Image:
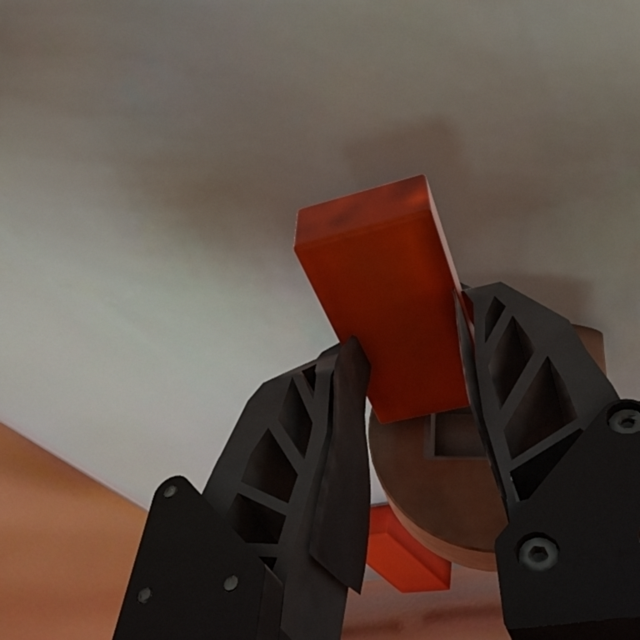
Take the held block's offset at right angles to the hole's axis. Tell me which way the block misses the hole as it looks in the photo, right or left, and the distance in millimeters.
Left, 13 millimeters

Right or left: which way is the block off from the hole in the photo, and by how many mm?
Left, 13 mm

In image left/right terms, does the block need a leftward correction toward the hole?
No

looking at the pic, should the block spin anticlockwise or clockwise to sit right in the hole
clockwise

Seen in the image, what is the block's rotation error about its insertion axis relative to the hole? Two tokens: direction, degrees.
anticlockwise 9

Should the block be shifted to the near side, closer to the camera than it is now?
Yes

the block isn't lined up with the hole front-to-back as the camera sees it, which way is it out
back, away from the camera

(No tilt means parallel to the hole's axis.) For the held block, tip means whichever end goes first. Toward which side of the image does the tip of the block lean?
Right

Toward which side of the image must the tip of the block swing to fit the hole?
Left

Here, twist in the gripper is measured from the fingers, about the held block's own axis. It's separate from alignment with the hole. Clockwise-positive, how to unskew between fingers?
+3°

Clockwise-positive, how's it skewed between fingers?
-3°

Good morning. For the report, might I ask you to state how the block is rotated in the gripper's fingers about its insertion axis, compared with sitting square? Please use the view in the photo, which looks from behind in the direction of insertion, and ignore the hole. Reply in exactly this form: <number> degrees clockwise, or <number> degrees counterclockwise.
3 degrees counterclockwise

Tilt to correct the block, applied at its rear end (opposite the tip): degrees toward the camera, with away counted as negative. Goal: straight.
15°
